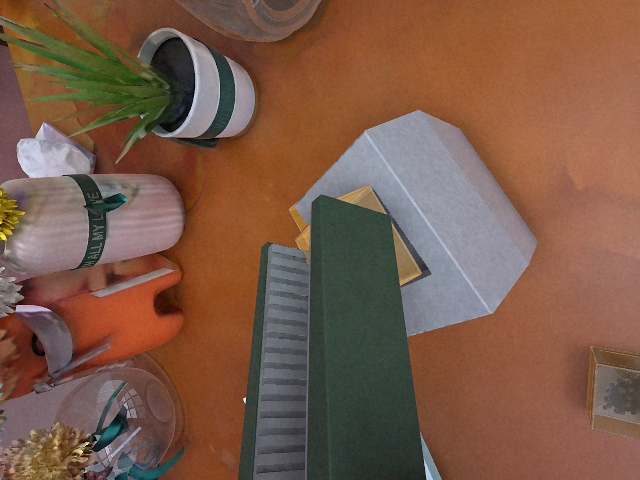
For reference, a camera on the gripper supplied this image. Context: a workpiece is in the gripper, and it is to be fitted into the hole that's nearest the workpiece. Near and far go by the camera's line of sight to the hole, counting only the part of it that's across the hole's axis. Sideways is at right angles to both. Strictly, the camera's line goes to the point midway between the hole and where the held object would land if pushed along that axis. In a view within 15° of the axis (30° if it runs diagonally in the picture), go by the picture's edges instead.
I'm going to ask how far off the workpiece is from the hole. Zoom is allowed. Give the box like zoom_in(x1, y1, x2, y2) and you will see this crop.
zoom_in(280, 130, 480, 330)
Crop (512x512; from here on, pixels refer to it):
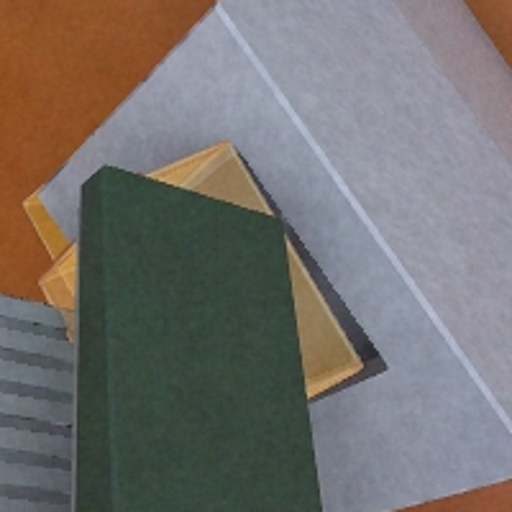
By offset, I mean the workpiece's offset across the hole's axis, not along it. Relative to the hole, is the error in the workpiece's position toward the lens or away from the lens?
Toward the lens
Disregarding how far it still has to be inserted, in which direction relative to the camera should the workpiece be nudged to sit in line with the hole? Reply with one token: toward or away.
away
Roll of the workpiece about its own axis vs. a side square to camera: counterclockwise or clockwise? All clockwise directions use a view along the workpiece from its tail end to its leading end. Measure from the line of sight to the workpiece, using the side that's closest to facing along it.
Counterclockwise
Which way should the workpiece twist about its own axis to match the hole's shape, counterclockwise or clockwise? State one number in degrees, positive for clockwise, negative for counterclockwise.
3
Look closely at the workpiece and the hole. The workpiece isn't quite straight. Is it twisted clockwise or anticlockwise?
anticlockwise
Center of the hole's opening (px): [235, 302]
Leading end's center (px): [226, 300]
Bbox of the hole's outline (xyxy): [109, 143, 390, 435]
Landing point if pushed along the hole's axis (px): [242, 289]
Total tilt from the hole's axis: 9°
